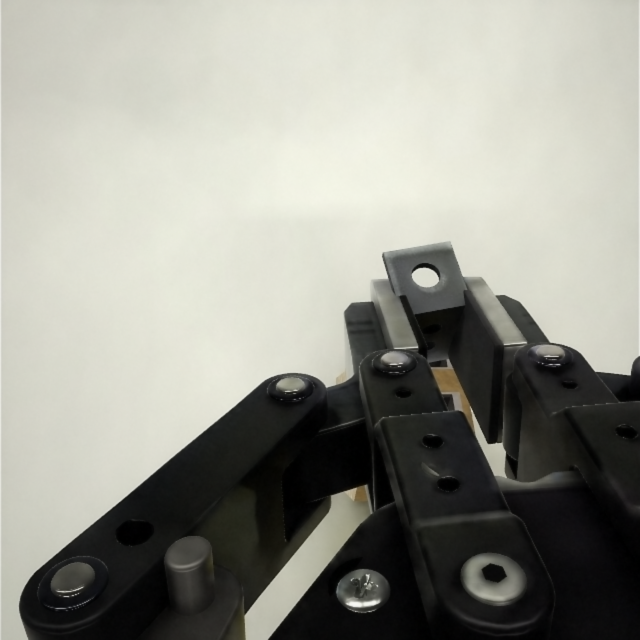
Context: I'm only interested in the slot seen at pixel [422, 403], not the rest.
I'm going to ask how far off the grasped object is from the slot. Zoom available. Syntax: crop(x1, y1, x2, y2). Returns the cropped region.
crop(310, 250, 530, 470)
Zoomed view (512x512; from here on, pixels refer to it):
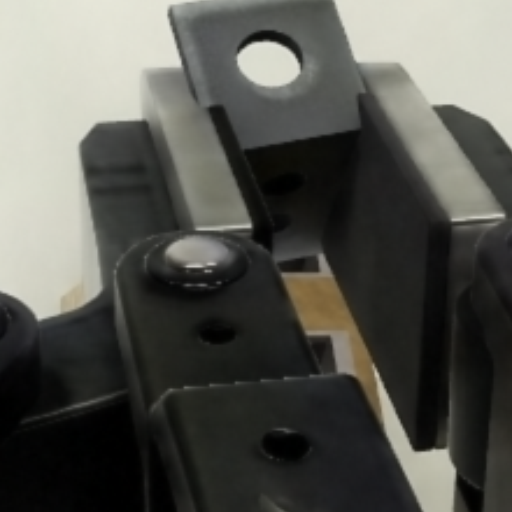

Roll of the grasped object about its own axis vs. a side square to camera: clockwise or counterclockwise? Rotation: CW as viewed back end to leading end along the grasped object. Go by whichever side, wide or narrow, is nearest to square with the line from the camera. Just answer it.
Counterclockwise

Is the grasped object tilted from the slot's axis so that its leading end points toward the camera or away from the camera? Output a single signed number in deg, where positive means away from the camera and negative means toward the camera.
7

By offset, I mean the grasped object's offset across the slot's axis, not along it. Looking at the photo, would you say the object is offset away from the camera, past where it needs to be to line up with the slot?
No

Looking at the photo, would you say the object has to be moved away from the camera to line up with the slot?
Yes
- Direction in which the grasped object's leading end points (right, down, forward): [-0.01, 0.48, 0.88]
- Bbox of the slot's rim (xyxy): [185, 335, 337, 377]
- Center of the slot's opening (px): (261, 356)
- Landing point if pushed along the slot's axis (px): (216, 386)
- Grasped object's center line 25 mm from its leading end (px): (289, 134)

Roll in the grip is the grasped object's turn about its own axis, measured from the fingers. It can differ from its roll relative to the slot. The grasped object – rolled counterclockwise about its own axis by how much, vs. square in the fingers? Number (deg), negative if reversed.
8
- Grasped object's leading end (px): (255, 252)

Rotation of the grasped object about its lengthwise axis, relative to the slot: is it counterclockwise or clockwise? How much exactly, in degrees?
Counterclockwise, 9 degrees

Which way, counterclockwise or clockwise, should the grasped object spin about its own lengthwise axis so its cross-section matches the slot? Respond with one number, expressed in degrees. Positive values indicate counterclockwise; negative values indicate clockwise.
-9
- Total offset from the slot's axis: 7 mm
